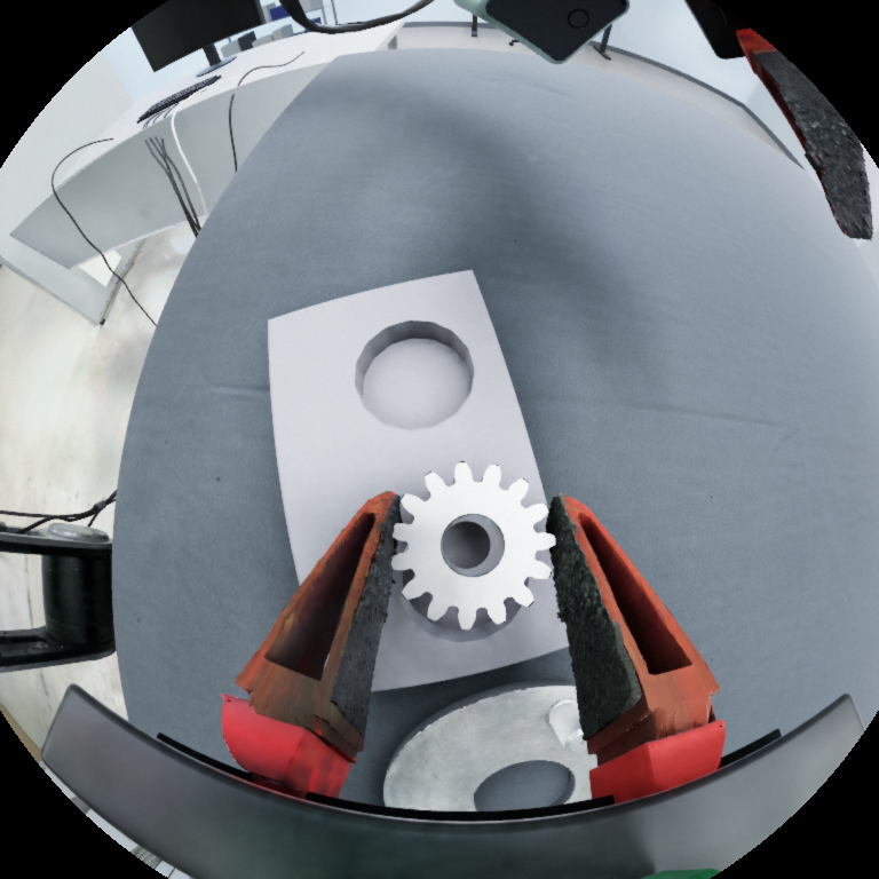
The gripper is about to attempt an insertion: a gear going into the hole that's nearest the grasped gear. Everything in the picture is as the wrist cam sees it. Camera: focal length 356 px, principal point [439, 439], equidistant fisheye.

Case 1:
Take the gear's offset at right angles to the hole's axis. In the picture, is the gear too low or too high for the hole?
It's too high in the picture.
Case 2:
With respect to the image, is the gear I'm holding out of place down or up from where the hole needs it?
up
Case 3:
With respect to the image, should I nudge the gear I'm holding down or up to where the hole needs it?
down
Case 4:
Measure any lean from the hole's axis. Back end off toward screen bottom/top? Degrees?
Toward screen top, 4°
